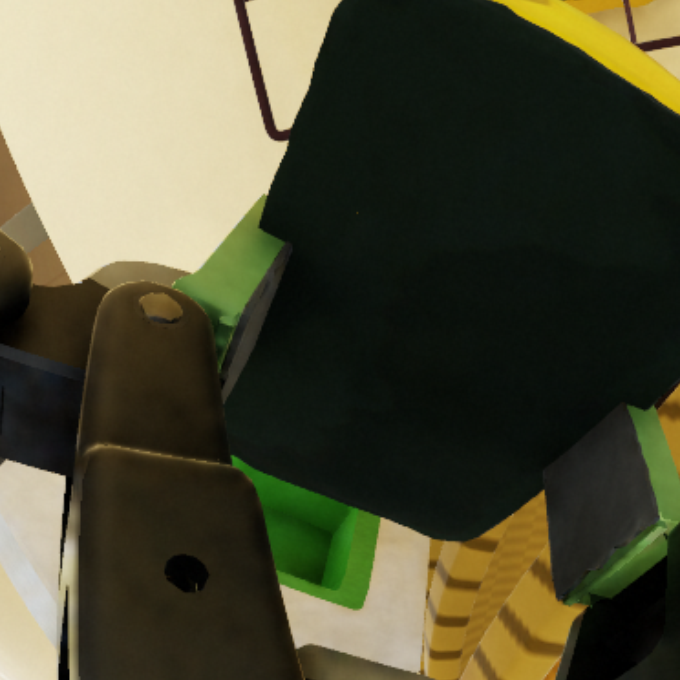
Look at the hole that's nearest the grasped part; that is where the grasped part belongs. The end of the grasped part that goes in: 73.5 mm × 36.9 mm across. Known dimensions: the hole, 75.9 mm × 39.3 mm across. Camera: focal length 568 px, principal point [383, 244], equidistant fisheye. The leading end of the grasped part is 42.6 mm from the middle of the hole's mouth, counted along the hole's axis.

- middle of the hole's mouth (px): [236, 494]
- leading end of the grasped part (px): [343, 440]
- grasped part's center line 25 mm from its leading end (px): [383, 387]
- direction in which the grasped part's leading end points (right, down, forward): [-0.40, 0.70, 0.58]
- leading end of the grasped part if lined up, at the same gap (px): [279, 402]
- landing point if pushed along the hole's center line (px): [289, 526]
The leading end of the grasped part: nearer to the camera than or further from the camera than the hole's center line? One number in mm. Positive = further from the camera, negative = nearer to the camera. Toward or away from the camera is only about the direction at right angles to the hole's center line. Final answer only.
-1.3
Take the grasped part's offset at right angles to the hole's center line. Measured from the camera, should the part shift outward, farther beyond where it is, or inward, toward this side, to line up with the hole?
Outward
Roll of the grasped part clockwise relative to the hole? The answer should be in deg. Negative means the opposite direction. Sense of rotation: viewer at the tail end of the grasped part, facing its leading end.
-1
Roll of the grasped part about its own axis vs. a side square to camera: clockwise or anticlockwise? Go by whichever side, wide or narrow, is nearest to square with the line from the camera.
anticlockwise
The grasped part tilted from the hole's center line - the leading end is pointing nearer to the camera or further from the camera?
further
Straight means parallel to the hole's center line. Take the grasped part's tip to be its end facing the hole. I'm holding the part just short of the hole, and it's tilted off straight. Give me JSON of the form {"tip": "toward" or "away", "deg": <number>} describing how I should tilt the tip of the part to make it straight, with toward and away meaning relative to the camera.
{"tip": "toward", "deg": 12}
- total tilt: 12°
